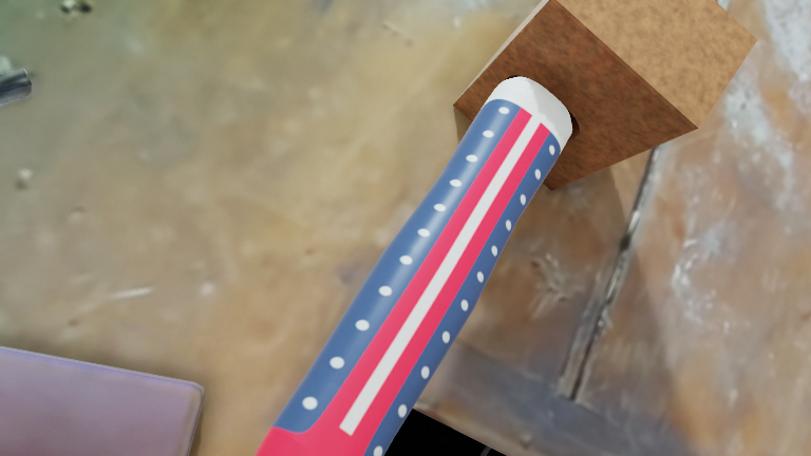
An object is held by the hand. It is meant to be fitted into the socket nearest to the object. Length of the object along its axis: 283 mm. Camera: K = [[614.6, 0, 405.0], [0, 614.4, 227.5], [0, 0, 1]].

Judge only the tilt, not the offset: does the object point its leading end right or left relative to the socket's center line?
Left

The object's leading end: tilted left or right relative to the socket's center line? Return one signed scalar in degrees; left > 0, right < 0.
+4

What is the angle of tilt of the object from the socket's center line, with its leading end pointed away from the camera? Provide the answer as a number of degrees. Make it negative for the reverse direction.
+15

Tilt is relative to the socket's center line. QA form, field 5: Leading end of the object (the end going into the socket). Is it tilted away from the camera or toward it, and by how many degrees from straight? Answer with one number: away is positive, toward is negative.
15°

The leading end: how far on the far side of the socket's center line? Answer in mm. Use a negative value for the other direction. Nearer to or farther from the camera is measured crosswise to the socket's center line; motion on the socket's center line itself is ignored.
-18.6

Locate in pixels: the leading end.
x=537, y=104

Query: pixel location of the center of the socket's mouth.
x=538, y=109

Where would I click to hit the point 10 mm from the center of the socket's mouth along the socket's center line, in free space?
x=524, y=128

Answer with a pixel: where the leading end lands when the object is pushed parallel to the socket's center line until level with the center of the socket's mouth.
x=552, y=85

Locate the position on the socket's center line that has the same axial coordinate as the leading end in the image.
x=524, y=127

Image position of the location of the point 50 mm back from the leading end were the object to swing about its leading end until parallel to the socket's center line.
x=455, y=210
